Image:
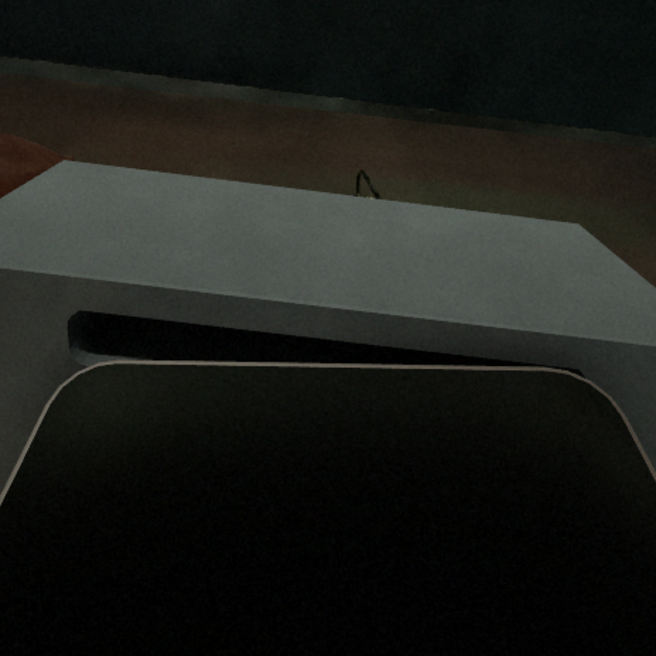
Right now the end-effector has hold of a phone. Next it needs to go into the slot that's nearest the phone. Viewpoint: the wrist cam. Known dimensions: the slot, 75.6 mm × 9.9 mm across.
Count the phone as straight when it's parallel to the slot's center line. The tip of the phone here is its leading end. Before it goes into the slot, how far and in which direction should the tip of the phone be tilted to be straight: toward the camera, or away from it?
13° away from the camera
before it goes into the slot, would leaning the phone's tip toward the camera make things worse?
yes
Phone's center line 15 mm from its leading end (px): (328, 480)
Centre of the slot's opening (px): (326, 367)
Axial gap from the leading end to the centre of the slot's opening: 1.5 mm
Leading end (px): (327, 374)
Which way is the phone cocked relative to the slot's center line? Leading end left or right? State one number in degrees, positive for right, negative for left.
1
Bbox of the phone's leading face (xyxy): [89, 352, 577, 396]
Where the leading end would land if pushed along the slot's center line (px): (327, 367)
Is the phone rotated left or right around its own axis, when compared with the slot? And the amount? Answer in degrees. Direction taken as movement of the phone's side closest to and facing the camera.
8 deg left
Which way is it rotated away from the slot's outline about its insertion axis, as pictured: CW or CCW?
CCW
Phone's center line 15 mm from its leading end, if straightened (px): (330, 462)
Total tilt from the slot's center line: 13 deg
